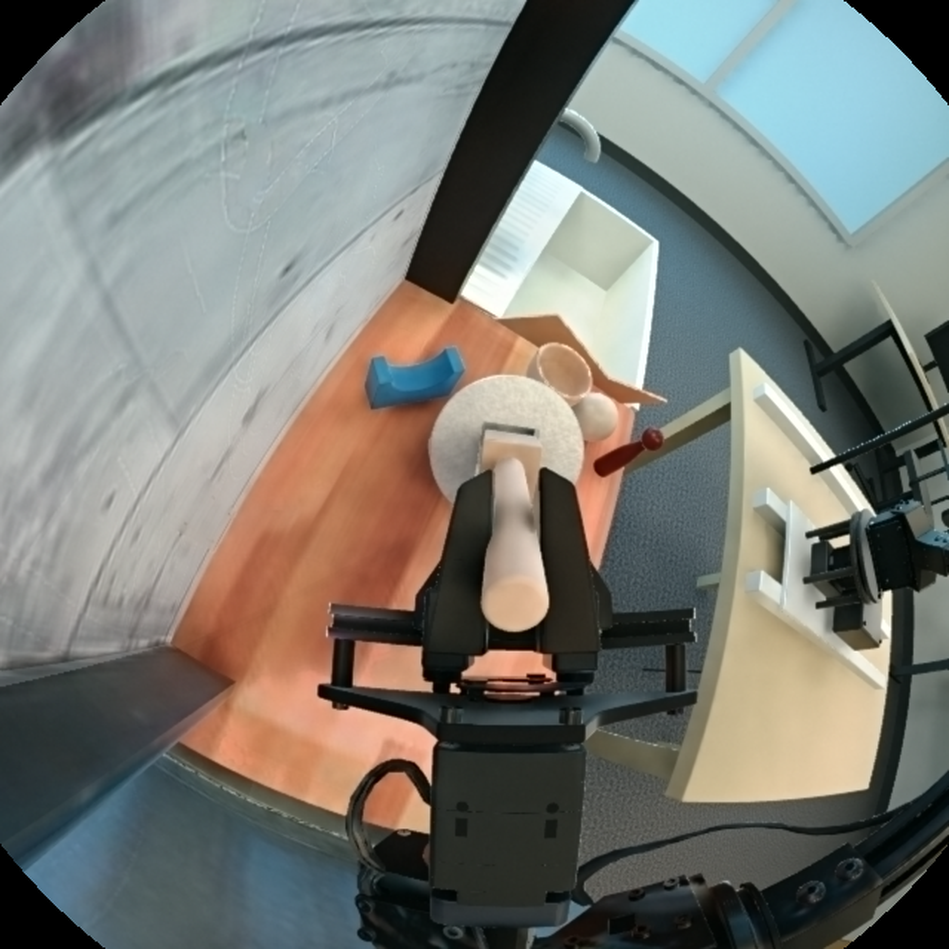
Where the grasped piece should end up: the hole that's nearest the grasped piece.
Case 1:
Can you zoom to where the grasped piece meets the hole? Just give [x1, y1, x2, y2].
[420, 380, 570, 530]
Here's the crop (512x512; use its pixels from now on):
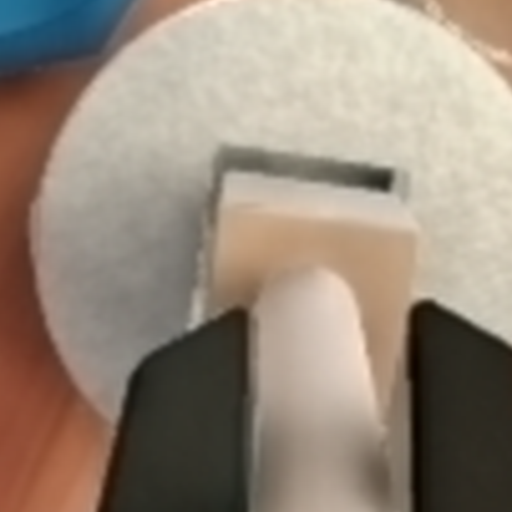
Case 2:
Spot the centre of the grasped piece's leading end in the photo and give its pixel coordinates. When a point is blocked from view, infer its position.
(299, 267)
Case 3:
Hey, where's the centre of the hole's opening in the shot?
(299, 253)
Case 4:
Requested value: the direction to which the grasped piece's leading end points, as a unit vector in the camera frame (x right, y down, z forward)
[0.05, -0.23, 0.97]
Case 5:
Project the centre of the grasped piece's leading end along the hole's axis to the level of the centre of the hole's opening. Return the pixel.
(299, 265)
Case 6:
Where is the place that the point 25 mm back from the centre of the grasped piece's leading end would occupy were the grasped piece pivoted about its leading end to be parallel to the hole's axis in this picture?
(305, 304)
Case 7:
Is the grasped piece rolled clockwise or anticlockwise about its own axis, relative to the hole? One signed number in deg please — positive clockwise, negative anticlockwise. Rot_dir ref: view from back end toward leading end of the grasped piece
0.0
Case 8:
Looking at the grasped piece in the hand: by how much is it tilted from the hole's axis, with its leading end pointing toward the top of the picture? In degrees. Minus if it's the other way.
-0.7
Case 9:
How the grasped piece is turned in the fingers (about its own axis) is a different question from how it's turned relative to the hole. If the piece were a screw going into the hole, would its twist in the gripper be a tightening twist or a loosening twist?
It would be a tightening twist of 7.9 degrees.
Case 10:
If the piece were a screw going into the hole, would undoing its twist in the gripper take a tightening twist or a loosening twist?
It would take a loosening twist of 7.9 degrees.
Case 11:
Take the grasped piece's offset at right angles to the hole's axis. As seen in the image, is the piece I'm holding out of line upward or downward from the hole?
downward
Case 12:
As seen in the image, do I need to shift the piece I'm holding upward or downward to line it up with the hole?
upward
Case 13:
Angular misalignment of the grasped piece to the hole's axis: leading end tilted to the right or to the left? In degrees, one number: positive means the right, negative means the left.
0.2
